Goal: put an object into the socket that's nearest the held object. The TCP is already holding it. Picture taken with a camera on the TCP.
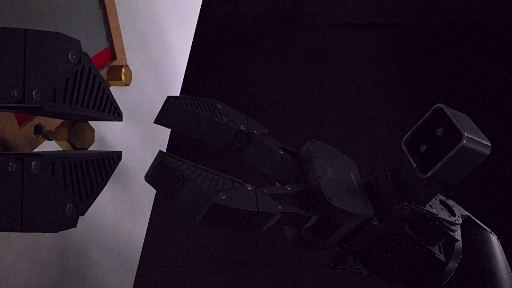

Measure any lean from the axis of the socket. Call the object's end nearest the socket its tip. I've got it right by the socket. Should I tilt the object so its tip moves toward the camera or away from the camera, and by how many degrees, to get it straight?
Tip toward the camera, 26°

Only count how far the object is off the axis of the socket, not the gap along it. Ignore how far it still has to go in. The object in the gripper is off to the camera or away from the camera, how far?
To the camera, 2.8 mm.

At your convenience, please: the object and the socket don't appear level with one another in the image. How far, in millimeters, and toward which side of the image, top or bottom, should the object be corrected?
Toward the top, 2.4 mm

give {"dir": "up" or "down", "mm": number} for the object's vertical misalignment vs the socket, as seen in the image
{"dir": "down", "mm": 2.4}
